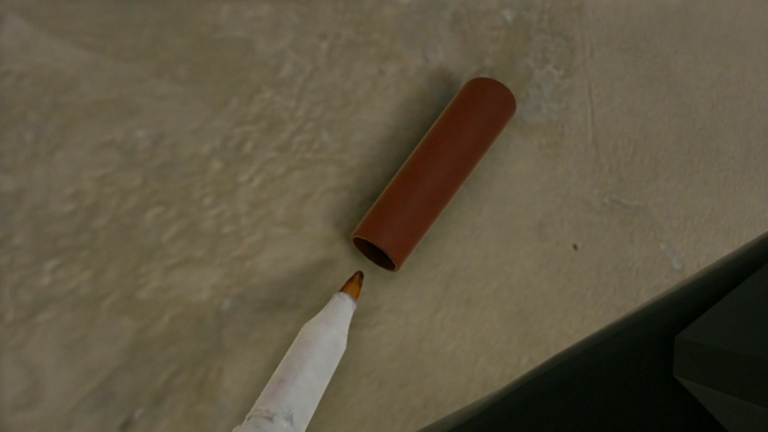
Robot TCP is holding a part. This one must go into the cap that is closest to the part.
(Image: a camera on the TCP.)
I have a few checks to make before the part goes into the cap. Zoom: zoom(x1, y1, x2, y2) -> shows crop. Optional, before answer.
zoom(220, 150, 460, 390)
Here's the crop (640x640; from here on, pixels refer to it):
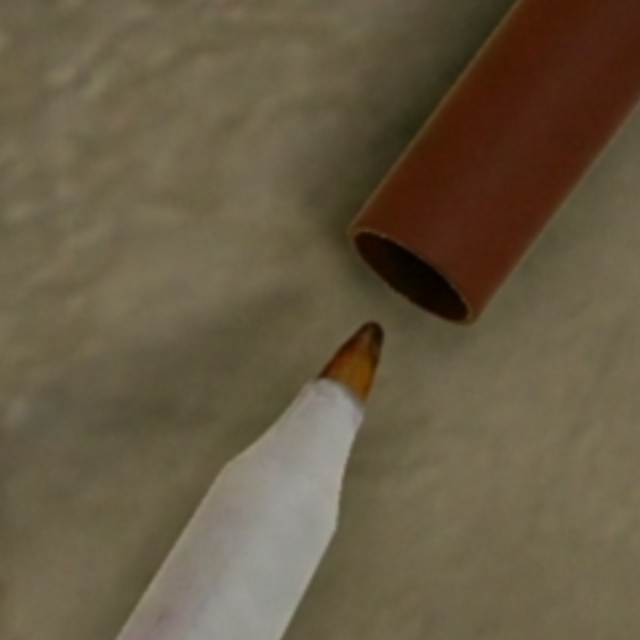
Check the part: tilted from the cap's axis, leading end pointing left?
yes
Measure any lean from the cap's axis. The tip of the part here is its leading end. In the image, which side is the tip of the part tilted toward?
Left
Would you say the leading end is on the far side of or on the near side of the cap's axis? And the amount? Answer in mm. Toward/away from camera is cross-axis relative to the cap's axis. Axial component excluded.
2 mm to the far side
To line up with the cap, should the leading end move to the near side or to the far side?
near side
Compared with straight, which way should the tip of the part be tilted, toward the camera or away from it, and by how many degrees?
Toward the camera, 24°
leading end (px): [376, 325]
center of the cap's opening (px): [411, 276]
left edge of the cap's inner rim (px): [355, 235]
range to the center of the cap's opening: 12.0 cm
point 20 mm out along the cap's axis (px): [231, 516]
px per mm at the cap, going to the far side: 4.3
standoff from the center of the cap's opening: 4 mm
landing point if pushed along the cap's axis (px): [407, 283]
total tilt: 25 deg
